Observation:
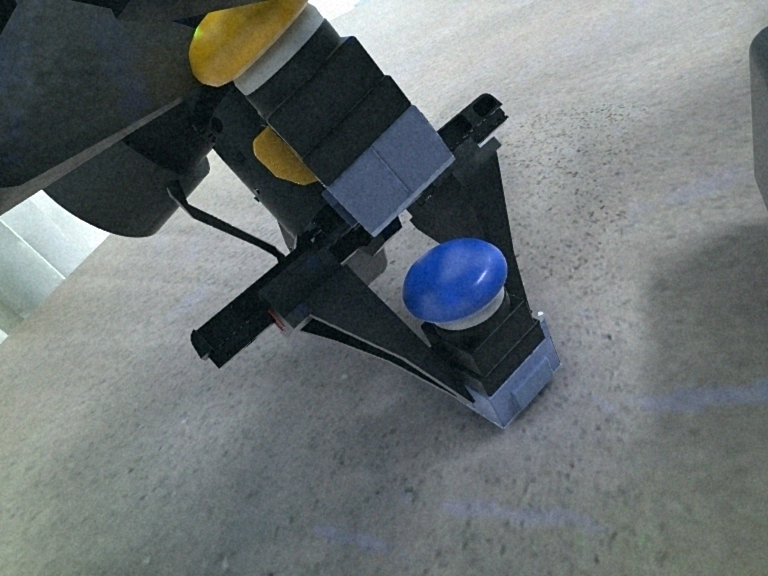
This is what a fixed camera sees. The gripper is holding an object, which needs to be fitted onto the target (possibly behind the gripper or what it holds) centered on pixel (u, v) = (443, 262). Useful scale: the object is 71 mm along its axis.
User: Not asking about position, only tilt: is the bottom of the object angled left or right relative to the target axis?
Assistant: Right
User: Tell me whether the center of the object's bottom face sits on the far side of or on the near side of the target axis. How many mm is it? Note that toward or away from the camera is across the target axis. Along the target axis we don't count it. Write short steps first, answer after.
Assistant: Bottom at [391, 187], target at [443, 262]
Gap along the axis ≈ 36.4 mm
Pushed straight on, it lands at [433, 268]
Its miss has a component of 0.5 px to the near side
Scale that way ≈ 1.57 px/mm
Offset = 0.5 / 1.57 = 0.3 mm
So: 0.3 mm to the near side
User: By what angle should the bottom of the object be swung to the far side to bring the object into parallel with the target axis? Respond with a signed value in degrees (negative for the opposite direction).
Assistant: +3
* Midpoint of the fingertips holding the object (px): [272, 18]
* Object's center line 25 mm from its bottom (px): [340, 129]
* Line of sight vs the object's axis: 68°
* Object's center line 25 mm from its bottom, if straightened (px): [355, 120]
